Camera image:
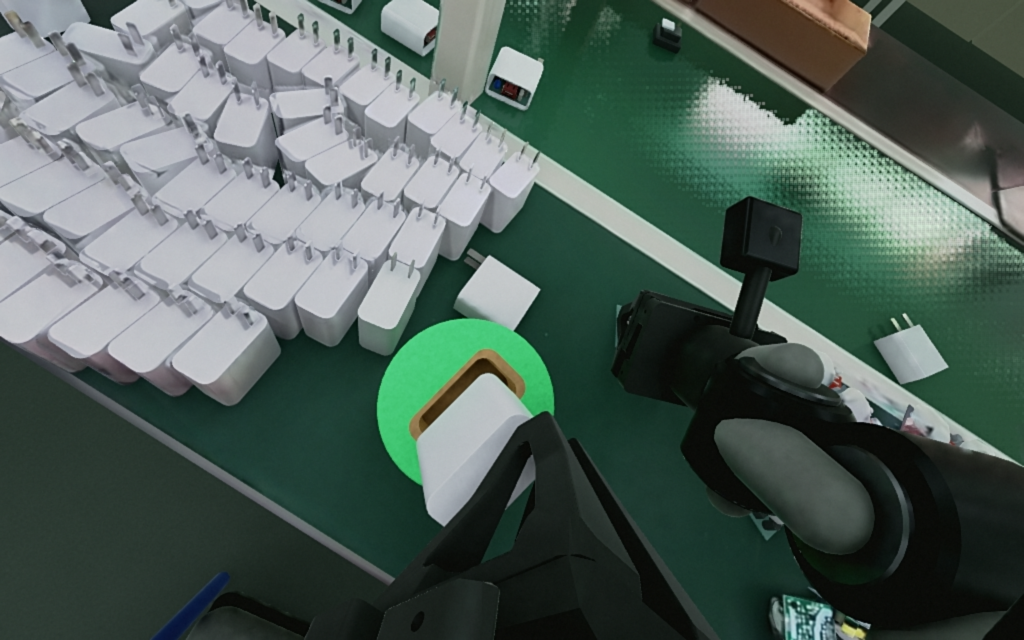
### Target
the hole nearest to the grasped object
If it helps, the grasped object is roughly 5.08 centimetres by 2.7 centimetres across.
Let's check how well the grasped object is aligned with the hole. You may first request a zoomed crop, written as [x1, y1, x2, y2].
[340, 310, 550, 520]
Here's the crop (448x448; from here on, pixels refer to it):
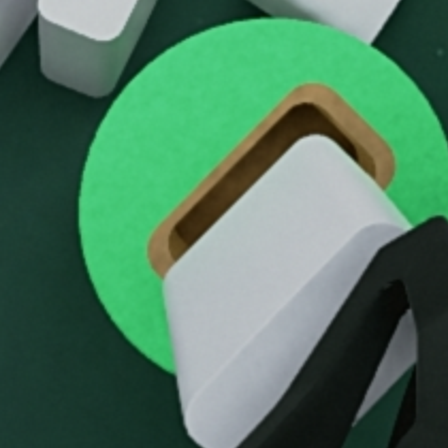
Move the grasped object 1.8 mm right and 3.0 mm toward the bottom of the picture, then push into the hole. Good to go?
No. That move goes the wrong way. Swing the grasped object's rear end 7° left and 12° toward the top of the picture, pivoting on its leading end. Shift the grasped object 1.8 mm right and 3.0 mm toward the top of the picture. Then push it straight in.
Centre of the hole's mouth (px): (274,206)
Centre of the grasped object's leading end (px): (274,242)
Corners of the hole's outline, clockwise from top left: (306,90), (387,171), (241,325), (156,243)
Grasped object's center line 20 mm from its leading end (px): (292,281)
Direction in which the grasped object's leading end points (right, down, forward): [-0.27, -0.18, 0.94]
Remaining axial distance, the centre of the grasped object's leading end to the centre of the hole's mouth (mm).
Can't tell exactly from nearly end-on: roughly 25 to 51 mm. A side view would help.
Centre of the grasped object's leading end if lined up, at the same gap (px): (282,228)
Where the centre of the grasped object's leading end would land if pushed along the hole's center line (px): (267,219)
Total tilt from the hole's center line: 14°
